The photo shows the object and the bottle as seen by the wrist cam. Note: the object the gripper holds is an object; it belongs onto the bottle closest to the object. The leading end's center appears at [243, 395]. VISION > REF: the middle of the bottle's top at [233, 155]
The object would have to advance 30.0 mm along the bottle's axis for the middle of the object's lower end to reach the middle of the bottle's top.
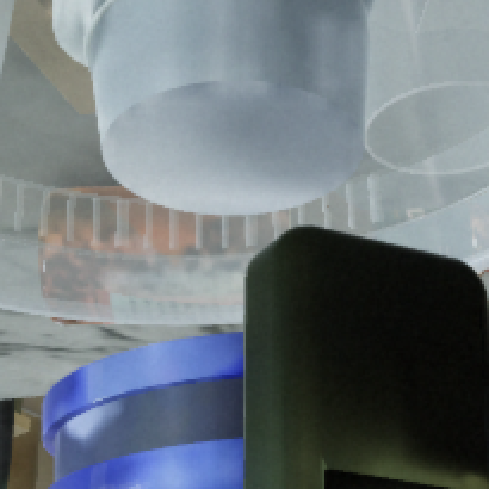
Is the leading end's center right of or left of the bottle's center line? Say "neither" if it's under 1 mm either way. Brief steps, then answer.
Leading end at [243, 395], bottle at [233, 155]
Gap along the axis ≈ 30.0 mm
Pushed straight on, it lands at [236, 142]
Its miss has a component of 3.1 px right
Scale that way ≈ 8.69 px/mm
Offset = 3.1 / 8.69 = 0.4 mm
=> neither
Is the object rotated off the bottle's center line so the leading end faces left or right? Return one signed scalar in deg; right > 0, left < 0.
-3
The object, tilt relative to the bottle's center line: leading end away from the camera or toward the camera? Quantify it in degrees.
toward, 3°
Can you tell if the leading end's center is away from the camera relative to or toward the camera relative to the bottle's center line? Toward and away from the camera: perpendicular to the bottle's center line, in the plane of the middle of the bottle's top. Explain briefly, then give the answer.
Leading end at [243, 395], bottle at [233, 155]
Gap along the axis ≈ 30.0 mm
Pushed straight on, it lands at [236, 142]
Its miss has a component of 12.2 px toward the camera
Scale that way ≈ 4.46 px/mm
Offset = 12.2 / 4.46 = 2.7 mm
=> toward
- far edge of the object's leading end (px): [243, 444]
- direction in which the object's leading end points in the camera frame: [-0.08, -0.89, 0.45]
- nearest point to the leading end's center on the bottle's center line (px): [239, 404]
